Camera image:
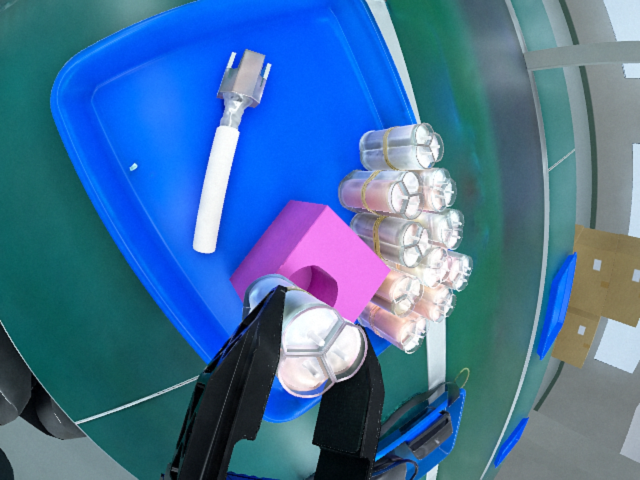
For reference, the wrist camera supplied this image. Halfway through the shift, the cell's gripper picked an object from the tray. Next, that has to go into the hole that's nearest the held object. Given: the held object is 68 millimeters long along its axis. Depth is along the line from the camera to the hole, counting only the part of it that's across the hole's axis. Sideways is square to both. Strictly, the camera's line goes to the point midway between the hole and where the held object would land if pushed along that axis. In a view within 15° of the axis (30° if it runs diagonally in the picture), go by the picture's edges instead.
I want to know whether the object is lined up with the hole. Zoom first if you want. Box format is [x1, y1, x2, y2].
[110, 150, 410, 450]
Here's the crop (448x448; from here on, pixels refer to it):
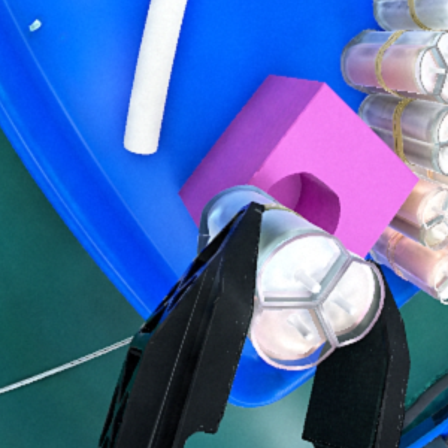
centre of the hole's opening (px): [298, 218]
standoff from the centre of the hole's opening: 9.4 mm
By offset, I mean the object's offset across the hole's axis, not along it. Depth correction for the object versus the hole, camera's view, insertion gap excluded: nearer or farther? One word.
farther
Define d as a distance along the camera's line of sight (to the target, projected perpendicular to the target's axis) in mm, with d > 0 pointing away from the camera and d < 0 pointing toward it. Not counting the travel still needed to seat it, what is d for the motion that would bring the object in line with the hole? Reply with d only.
17.4
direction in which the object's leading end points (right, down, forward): [-0.40, -0.02, 0.92]
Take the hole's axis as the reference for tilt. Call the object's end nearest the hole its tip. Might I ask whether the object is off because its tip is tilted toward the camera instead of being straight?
No
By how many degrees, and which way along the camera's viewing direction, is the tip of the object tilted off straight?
10° away from the camera
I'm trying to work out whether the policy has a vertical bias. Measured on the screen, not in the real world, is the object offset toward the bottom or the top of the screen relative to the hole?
Bottom
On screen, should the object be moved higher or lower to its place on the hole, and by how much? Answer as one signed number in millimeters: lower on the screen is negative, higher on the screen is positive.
+19.4 mm
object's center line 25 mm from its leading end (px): [266, 257]
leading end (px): [245, 237]
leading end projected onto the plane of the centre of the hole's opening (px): [237, 227]
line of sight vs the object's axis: 21°
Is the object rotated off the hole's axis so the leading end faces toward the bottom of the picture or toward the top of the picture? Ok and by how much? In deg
3° down
